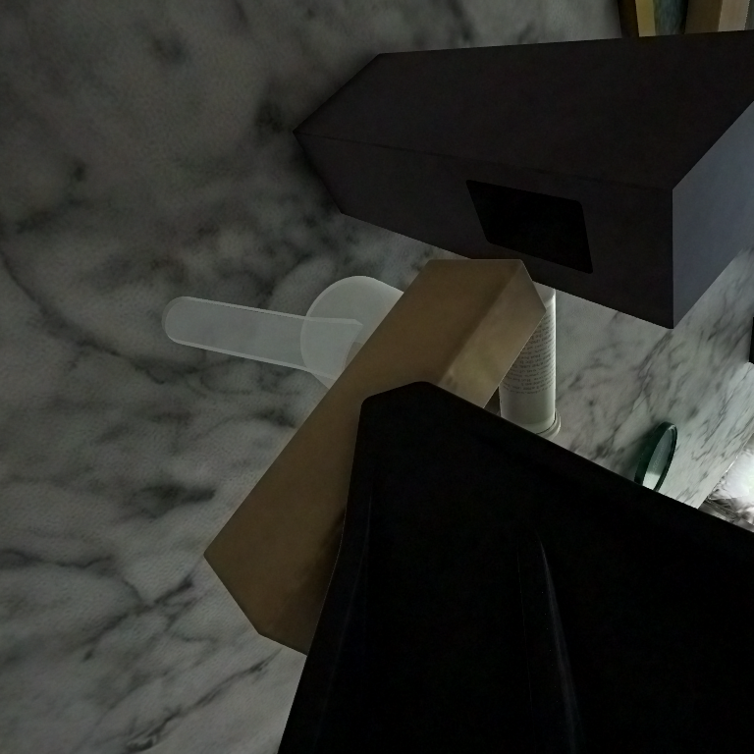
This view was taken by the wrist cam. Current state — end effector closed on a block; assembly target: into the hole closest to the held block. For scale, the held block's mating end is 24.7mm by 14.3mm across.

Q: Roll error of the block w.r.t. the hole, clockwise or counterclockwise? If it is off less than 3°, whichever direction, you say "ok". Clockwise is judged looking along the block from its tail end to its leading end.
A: Counterclockwise

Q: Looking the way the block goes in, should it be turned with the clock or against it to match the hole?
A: With it

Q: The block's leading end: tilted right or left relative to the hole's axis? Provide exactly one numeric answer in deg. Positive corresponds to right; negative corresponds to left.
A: -7

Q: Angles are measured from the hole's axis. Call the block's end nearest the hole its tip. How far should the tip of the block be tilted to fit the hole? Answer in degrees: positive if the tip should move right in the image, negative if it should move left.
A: +7°

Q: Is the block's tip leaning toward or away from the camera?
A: It's leaning away from the camera.

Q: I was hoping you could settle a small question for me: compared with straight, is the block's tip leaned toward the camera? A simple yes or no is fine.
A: No

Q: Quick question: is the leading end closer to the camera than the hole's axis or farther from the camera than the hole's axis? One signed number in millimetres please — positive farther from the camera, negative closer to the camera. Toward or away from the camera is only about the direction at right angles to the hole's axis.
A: +5.6

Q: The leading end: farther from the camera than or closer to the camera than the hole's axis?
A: Farther

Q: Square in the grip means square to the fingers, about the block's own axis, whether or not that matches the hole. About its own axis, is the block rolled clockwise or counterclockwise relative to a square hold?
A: Counterclockwise
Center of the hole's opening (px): [526, 225]
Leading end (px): [486, 282]
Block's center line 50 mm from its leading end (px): [343, 482]
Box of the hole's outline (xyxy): [464, 178, 593, 275]
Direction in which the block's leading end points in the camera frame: [0.57, -0.77, 0.27]
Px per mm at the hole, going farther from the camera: 2.9

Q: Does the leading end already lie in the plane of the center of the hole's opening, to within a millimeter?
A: No
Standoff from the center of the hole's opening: 12.1 mm
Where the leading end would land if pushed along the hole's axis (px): [523, 243]
